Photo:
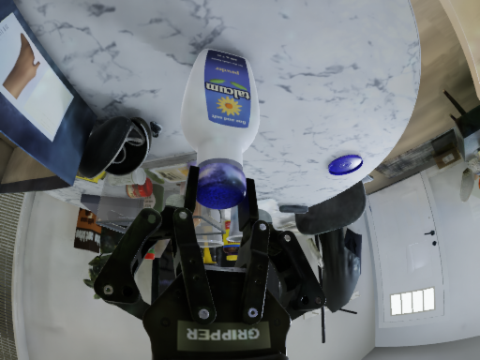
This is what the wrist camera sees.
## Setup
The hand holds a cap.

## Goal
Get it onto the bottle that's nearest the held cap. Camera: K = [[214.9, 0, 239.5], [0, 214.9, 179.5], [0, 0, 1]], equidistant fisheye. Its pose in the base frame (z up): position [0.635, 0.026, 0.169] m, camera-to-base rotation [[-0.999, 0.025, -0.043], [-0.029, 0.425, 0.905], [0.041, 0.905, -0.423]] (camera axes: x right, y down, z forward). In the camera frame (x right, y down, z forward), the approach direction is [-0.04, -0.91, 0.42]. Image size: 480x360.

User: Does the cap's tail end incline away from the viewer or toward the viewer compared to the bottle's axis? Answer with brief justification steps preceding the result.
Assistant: Leading end at (219, 179)
10 mm back along its center line: (219, 190)
If it were straight, that would be at (219, 191)
The difference has a component of 1.2 px toward the viewer
At about 0.5 px/mm, that's 1.2 / 0.5 = 2.4 mm
Its tail end leans asin(2.4 / 10) = 14° that way, so its leading end points away from the viewer
Answer: Toward

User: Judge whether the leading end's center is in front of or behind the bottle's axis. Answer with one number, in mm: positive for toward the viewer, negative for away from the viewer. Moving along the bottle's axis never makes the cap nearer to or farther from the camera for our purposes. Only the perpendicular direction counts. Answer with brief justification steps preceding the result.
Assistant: Leading end at (219, 179), bottle at (219, 170)
Gap along the axis ≈ 6.8 mm
Pushed straight on, it lands at (219, 172)
Its miss has a component of 1.9 px away from the viewer
Scale that way ≈ 0.59 px/mm
Offset = 1.9 / 0.59 = 3.2 mm
Answer: -3.2

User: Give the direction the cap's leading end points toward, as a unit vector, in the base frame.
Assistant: [-0.01, 0.23, -0.97]

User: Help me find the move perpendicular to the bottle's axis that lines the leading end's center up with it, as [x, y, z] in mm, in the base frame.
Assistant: [0.1, -3.3, 0.0]

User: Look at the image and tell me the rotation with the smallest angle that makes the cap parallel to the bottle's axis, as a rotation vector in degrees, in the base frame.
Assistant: [-14, 0, 0]

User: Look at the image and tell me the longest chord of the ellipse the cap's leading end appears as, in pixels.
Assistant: 51

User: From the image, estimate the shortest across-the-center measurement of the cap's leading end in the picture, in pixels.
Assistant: 32

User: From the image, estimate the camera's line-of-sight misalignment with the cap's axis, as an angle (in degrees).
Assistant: 51

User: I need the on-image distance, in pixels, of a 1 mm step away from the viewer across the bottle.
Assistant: 0.6

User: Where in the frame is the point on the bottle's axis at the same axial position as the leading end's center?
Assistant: (219, 178)
